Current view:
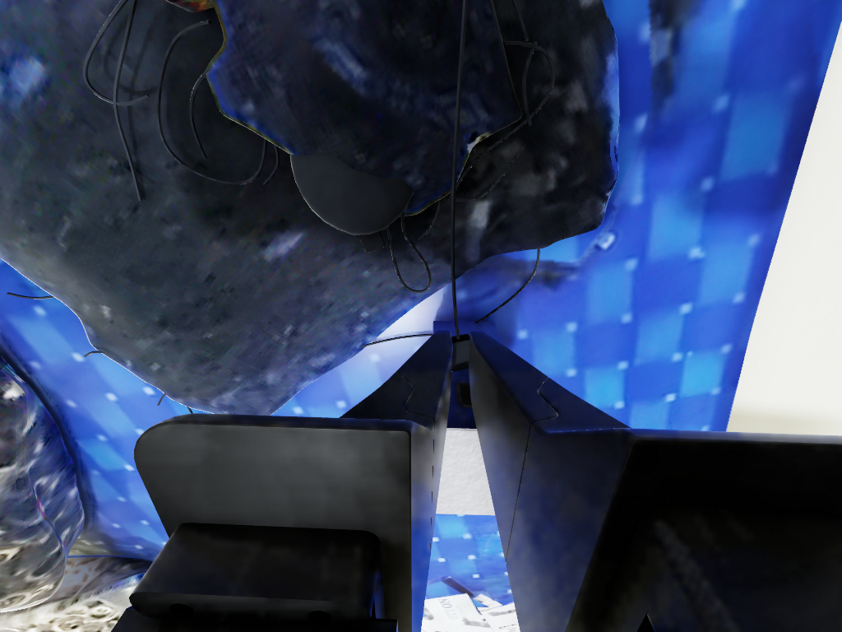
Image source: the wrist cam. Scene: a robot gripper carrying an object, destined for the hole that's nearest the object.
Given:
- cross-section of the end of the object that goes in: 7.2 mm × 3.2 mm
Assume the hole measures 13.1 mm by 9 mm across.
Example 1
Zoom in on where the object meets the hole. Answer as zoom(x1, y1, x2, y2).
zoom(350, 230, 530, 410)
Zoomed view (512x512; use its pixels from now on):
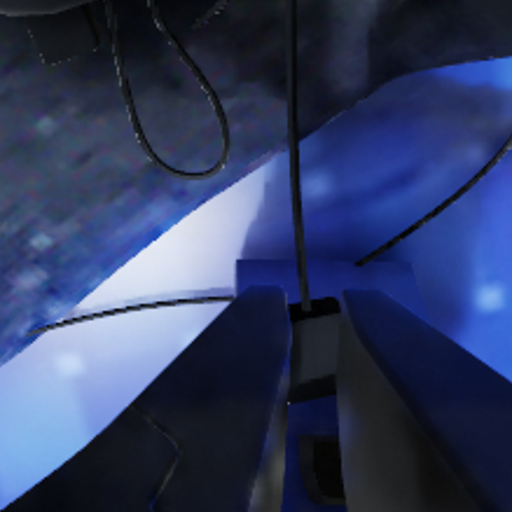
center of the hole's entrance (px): (374, 470)
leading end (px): (309, 393)
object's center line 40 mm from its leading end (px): (334, 36)
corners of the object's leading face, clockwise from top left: (274, 391), (331, 378), (344, 395), (286, 408)
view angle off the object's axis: 54°
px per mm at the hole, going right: 9.5
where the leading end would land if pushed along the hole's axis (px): (306, 431)
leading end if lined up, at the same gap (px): (379, 431)
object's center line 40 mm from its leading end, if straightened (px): (337, 38)

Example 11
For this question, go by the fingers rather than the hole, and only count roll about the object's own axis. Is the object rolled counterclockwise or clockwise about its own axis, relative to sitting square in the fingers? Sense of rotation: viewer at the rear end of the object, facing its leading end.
counterclockwise

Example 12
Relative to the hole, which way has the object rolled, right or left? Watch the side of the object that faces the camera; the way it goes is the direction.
right

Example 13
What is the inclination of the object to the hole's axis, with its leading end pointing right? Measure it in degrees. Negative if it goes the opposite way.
0

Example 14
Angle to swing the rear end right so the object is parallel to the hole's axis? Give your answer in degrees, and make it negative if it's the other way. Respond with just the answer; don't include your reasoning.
0

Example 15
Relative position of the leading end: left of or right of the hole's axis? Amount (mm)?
left, 8 mm

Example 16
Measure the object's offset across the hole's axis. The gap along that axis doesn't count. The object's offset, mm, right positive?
-8 mm

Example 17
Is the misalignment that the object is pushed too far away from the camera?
Yes

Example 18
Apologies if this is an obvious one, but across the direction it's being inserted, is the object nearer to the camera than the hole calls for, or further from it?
further
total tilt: 1°
